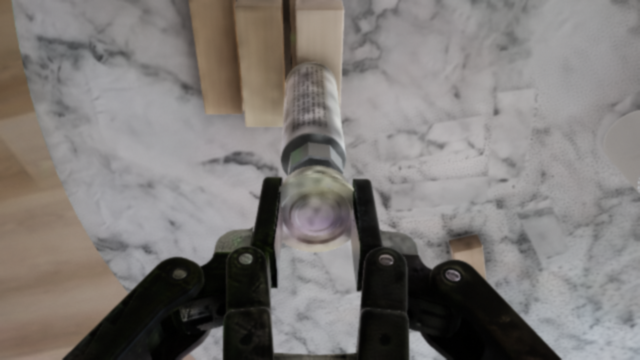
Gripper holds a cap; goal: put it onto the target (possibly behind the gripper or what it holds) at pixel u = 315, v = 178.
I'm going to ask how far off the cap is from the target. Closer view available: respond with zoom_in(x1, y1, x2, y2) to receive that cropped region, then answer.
zoom_in(250, 100, 400, 250)
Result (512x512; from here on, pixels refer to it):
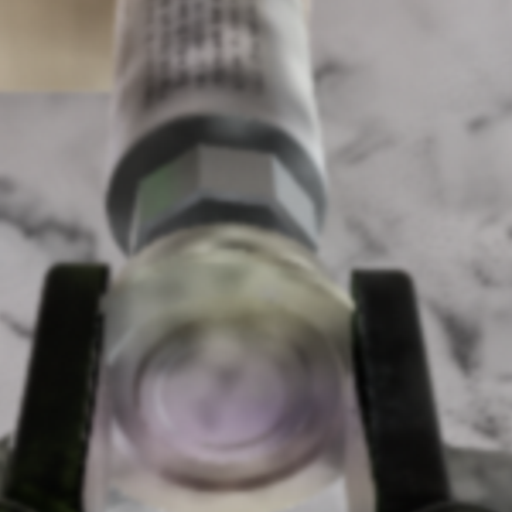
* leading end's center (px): (224, 328)
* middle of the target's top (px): (223, 266)
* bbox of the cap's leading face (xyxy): [99, 221, 349, 426]
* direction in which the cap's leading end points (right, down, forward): [-0.01, -0.56, 0.83]
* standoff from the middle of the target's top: 15.1 mm
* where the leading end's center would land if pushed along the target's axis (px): (221, 249)
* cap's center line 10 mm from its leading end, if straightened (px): (226, 386)
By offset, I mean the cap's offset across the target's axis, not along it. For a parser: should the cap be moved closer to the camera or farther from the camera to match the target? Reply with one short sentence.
It should be moved farther from the camera.
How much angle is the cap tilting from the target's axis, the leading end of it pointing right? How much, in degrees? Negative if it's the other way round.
+1
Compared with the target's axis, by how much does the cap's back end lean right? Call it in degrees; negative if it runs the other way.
-1
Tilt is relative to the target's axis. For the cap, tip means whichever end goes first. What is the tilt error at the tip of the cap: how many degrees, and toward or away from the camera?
4° away from the camera
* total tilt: 4 deg
